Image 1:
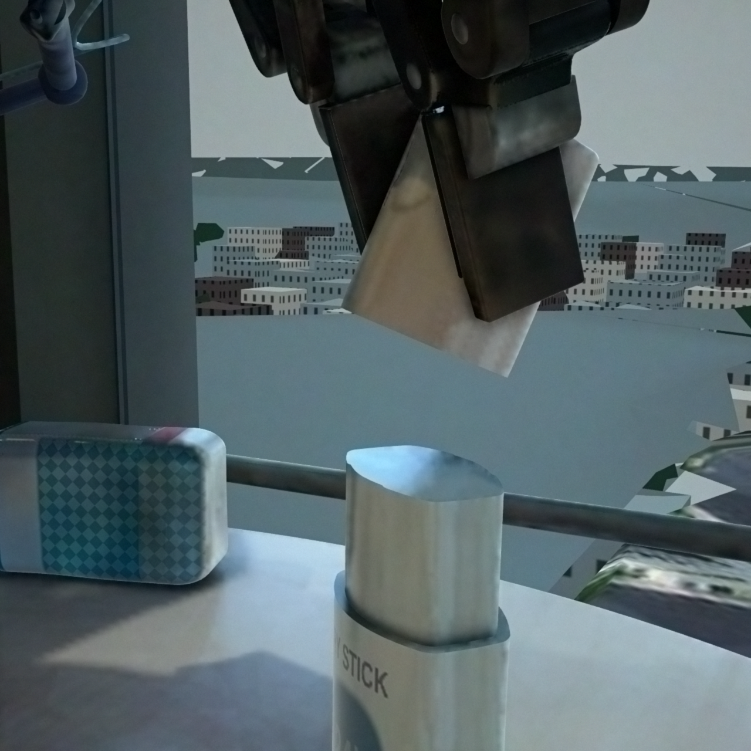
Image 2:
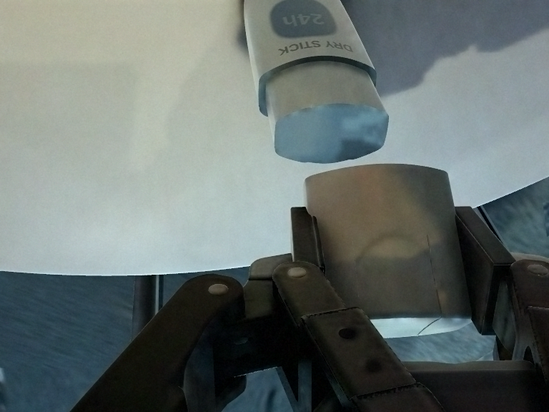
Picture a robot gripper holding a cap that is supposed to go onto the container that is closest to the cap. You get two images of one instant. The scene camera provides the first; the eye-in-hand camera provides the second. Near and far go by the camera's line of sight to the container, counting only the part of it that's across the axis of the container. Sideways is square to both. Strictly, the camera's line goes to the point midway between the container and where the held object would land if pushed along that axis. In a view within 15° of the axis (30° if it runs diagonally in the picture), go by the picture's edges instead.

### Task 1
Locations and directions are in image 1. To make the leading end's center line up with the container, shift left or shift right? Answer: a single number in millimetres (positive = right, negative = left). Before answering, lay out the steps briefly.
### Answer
Leading end at (418, 341), container at (420, 468)
Gap along the axis ≈ 23.7 mm
Pushed straight on, it lands at (415, 457)
Its miss has a component of 5.3 px left
Scale that way ≈ 5.04 px/mm
Offset = 5.3 / 5.04 = 1.1 mm
Answer: 1.1

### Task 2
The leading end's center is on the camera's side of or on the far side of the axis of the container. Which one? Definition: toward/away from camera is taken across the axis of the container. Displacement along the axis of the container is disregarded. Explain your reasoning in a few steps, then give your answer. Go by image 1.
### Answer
Image 1: leading end at (418, 341), container at (420, 468)
Image 2: leading end at (372, 185), container at (331, 134)
Let g be the gap along the axis, d the offset away from image 1's camera, and s the offset to the right in image 1
s ≈ -1.1 mm
In image 1 it looks 25.3 mm out along the axis: 0.97 g + 0.25 d = 25.3
In image 2 it looks 7.4 mm across the axis (right is positive): 0.7 d - 0.71 s = 7.4
Solving: g = 23.6 mm, d = 9.5 mm
Answer: far side

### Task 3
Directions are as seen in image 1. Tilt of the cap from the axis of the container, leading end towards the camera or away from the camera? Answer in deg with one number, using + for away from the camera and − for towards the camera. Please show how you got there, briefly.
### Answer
If it were straight, the cap would be seen about 83° from end-on
It's seen about 89° from end-on
Its tail end leans 89 - 83 = 6° away from the camera, so its leading end points towards the camera
Answer: -6
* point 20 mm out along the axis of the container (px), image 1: (423, 367)
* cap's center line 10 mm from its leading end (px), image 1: (438, 295)
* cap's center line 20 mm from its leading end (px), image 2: (379, 244)
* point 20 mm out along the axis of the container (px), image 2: (343, 172)
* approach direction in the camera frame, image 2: [-0.12, -0.69, 0.71]
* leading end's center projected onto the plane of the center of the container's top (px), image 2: (356, 140)
